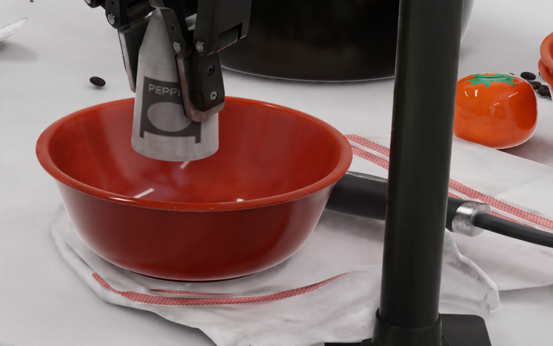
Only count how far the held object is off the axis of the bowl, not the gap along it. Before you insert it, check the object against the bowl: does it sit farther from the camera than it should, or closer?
Closer
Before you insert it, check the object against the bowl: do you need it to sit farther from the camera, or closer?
Farther
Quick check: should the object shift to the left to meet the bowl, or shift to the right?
It should shift to the right.
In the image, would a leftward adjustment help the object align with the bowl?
No
